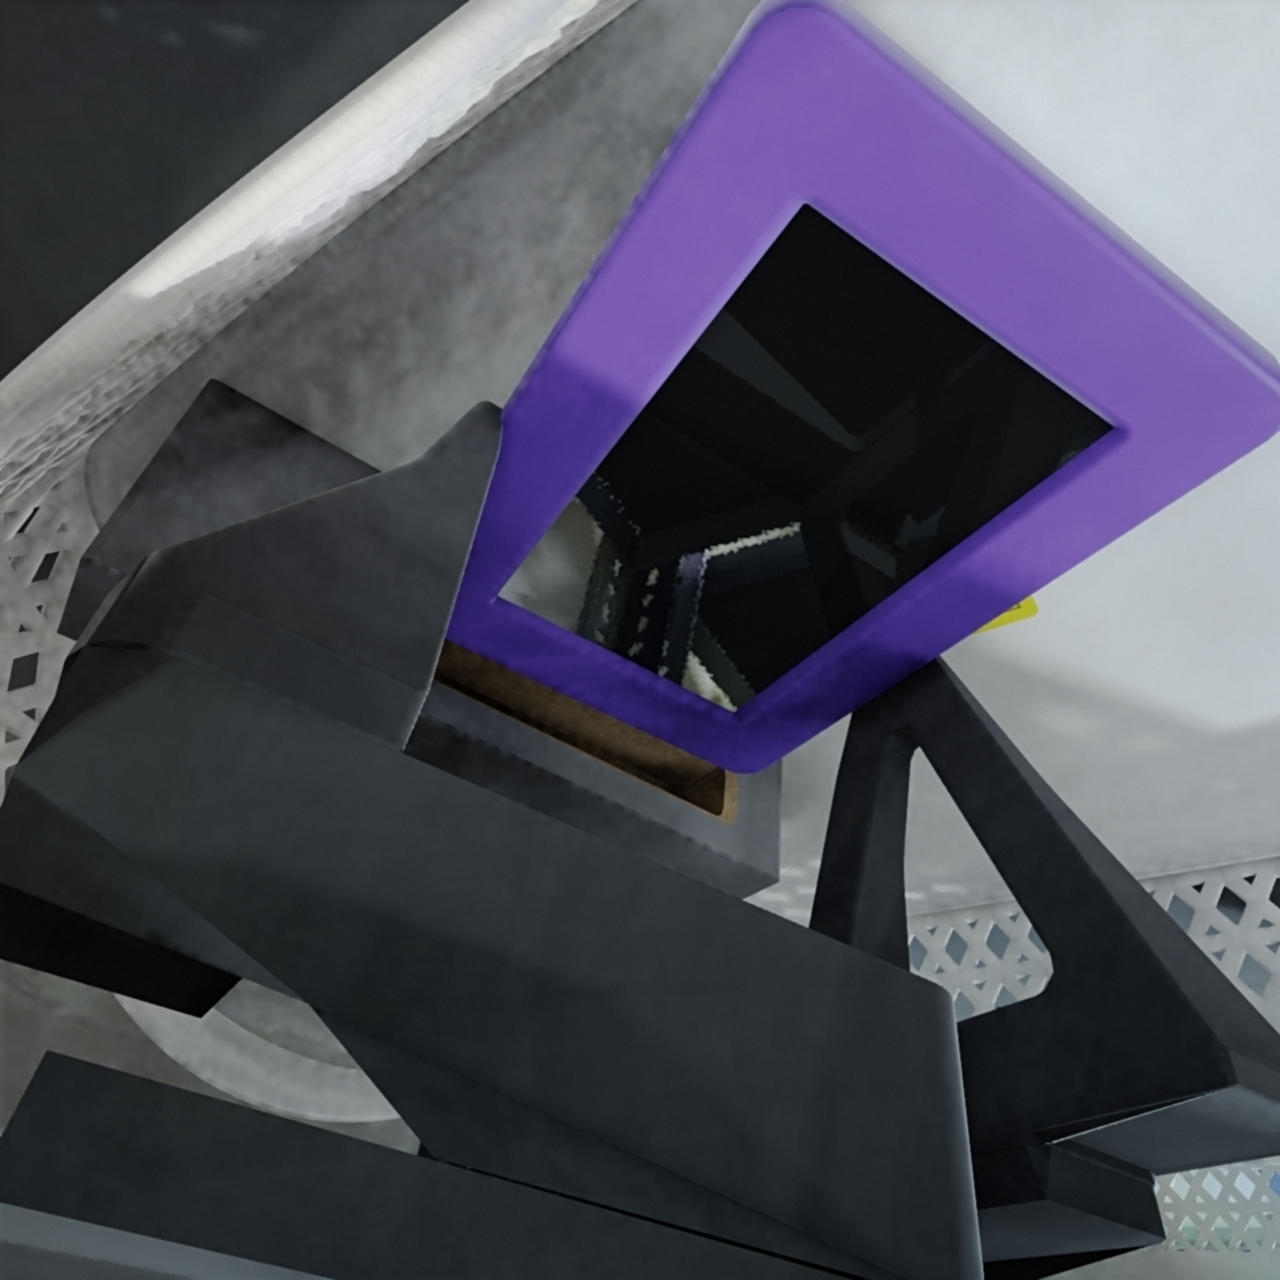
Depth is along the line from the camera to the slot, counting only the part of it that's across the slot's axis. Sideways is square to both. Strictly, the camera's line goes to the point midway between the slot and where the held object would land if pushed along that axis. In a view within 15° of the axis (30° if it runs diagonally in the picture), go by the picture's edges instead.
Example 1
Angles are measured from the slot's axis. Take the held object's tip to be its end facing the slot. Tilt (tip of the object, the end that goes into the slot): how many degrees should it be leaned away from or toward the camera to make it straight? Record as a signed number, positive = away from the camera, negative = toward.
-3°
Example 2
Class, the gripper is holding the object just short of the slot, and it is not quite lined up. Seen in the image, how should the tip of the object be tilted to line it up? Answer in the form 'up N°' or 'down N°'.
up 2°
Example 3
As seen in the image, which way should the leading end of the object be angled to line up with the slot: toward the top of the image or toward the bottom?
top
